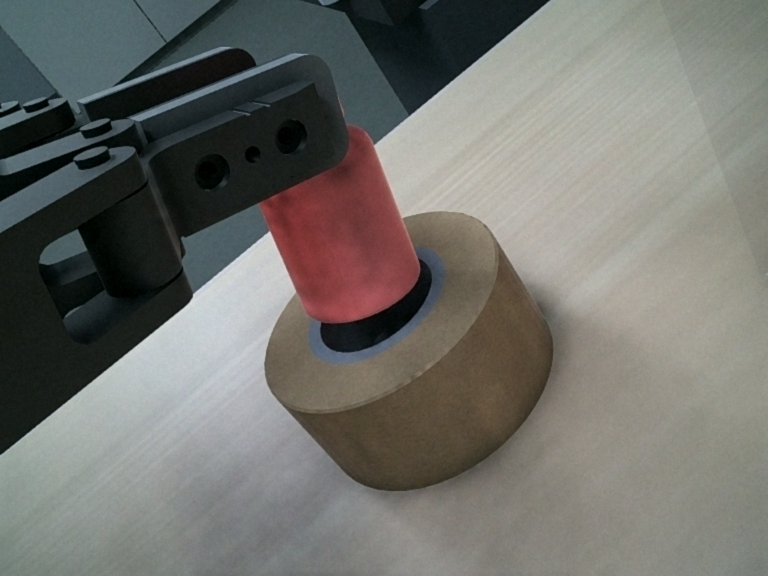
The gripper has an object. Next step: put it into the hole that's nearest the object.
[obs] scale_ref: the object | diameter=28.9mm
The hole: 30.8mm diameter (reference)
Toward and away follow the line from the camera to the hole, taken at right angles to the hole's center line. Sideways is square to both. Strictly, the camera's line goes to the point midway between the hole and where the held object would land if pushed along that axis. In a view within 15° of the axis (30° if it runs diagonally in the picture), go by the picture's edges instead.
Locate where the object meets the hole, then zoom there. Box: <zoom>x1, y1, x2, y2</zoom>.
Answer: <zoom>250, 120, 560, 430</zoom>
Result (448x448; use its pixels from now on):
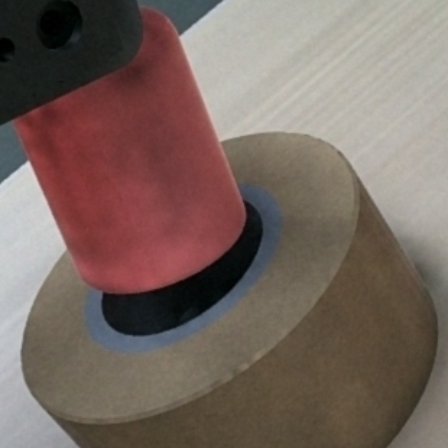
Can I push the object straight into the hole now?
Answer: Not yet. Swing the object's upper end 13 deg to the left and 3 deg nearer to the camera, pivoting on its leading end. Then slide it straight in.
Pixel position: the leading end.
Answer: (162, 243)
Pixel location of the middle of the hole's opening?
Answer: (180, 264)
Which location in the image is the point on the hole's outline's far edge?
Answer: (151, 226)
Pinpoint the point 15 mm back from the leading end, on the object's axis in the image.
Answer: (130, 164)
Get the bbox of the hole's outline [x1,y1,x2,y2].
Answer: [102, 197, 262, 336]
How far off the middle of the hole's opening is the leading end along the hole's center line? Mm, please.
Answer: 5.5 mm
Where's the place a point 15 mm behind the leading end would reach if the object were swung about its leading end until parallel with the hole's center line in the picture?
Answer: (112, 177)
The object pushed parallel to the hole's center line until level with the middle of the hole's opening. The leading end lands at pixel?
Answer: (180, 266)
